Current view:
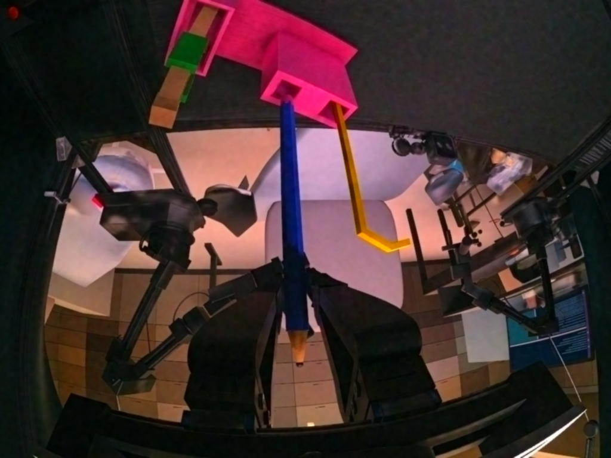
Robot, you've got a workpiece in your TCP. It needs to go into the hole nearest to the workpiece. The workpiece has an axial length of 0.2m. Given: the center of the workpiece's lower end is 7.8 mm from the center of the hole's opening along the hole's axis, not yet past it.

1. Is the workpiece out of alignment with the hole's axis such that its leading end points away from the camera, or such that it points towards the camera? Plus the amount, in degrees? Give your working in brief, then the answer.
If it were straight, the workpiece would be seen about 38° from end-on
It's seen about 34° from end-on
Its back end leans 38 - 34 = 4° towards the camera, so its leading end points away from the camera
=> Away, 4°
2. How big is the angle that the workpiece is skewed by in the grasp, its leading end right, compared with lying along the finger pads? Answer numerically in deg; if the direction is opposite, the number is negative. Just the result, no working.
0
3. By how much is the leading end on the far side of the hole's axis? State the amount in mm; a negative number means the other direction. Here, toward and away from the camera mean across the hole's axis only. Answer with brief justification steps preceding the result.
Leading end at (286, 98), hole at (286, 91)
Gap along the axis ≈ 7.8 mm
Pushed straight in, it lands at (286, 93)
Its miss has a component of 1.7 px away from the camera
Scale that way ≈ 0.89 px/mm
Offset = 1.7 / 0.89 = 1.9 mm
=> 1.9
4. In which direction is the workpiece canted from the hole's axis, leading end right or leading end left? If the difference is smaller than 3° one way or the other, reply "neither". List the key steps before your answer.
Leading end at (286, 98)
50 mm back along its center line: (288, 137)
If it were straight, that would be at (288, 140)
The difference has a component of 0.3 px left
At about 1.38 px/mm, that's 0.3 / 1.38 = 0.2 mm
Its back end leans asin(0.2 / 50) = 0° that way
=> neither
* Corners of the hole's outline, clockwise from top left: (281, 79), (301, 88), (290, 103), (270, 95)
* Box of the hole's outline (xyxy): [270, 79, 301, 103]
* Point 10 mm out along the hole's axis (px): (286, 98)
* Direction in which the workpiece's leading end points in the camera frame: [-0.07, -0.88, 0.48]
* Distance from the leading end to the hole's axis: 1.9 mm
